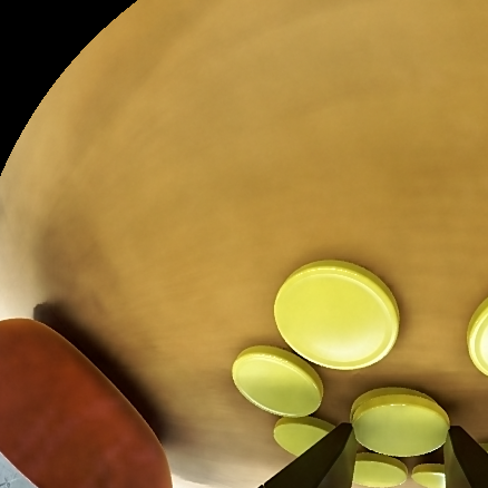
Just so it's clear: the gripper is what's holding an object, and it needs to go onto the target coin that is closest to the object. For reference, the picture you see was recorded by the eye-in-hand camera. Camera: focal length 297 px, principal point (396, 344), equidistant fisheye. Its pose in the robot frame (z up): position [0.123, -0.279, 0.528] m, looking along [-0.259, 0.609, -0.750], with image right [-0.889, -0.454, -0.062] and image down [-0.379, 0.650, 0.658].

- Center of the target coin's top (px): (395, 425)
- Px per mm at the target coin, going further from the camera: 1.8
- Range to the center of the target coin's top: 9.1 cm
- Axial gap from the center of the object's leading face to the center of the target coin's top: 1.1 mm
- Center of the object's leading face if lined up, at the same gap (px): (395, 428)
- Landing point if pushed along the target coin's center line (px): (401, 420)

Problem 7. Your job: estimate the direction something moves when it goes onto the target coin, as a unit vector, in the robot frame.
[0.00, 0.00, -1.00]

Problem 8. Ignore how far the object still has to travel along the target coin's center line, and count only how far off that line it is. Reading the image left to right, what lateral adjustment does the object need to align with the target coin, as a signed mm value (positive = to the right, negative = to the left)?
-1.6 mm

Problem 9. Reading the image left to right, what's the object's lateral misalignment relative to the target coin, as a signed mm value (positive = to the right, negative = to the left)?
+1.6 mm

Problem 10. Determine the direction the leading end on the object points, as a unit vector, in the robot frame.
[0.01, 0.02, -1.00]

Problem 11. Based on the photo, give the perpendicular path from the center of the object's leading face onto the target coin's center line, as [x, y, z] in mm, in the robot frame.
[0.2, 3.2, 0.0]

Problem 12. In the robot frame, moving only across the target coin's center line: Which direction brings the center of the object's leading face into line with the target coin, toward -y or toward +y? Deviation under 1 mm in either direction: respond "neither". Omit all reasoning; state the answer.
+y

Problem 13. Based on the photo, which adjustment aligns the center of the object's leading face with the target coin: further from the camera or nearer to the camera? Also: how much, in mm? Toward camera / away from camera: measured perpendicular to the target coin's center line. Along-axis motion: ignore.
2.8 mm further
